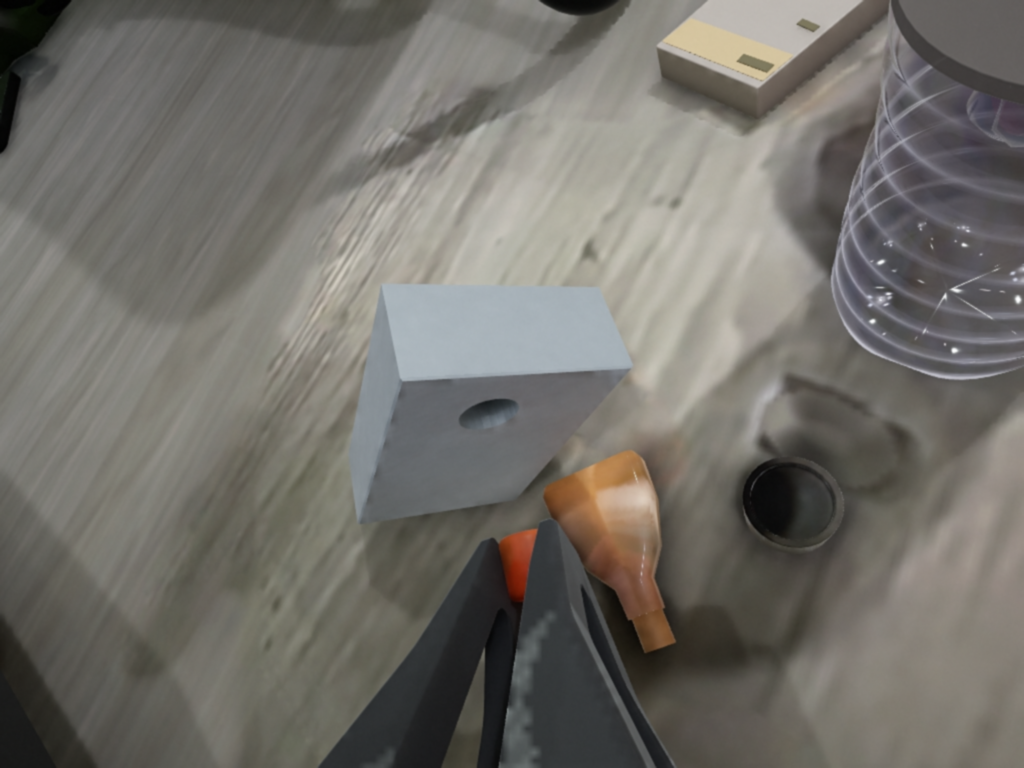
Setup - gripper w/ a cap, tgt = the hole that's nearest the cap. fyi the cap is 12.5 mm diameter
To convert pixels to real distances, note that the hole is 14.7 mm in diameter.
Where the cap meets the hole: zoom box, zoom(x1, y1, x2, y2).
zoom(330, 340, 600, 610)
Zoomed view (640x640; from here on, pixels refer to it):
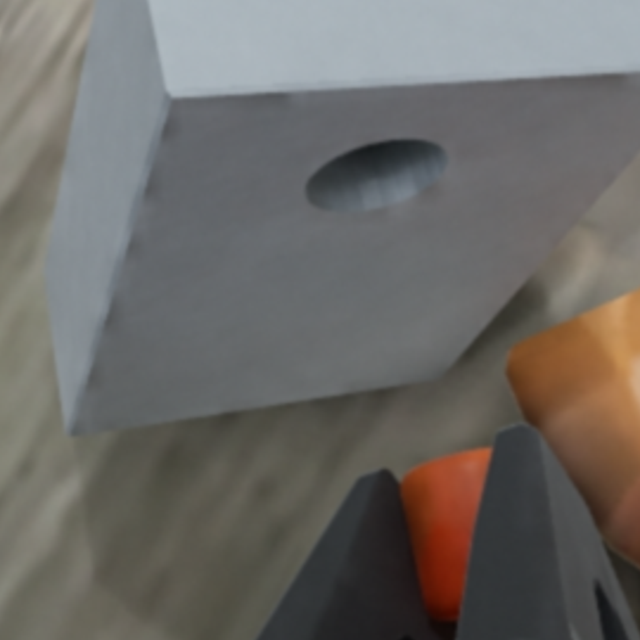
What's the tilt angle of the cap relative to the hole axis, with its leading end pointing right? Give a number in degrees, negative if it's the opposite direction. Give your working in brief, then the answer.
Leading end at [462, 462]
10 mm back along its center line: [484, 570]
If it were straight, that would be at [491, 568]
The difference has a component of 7.3 px left
At about 10.87 px/mm, that's 7.3 / 10.87 = 0.7 mm
Its tail end leans asin(0.7 / 10) = 4° that way, so its leading end points right
So: 4
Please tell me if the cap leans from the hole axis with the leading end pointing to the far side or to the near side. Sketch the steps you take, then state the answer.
If it were straight, the cap would be seen about 77° from end-on
It's seen about 80° from end-on
Its tail end leans 80 - 77 = 3° to the far side, so its leading end points to the near side
So: near side
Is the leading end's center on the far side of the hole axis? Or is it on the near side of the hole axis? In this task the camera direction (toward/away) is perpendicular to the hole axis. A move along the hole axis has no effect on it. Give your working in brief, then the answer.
Leading end at [462, 462], hole at [377, 177]
Gap along the axis ≈ 27.7 mm
Pushed straight in, it lands at [390, 206]
Its miss has a component of 32.1 px to the far side
Scale that way ≈ 4.06 px/mm
Offset = 32.1 / 4.06 = 7.9 mm
So: far side
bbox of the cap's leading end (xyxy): [397, 443, 526, 480]
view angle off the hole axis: 65 deg
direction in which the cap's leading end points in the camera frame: [-0.20, -0.88, 0.43]
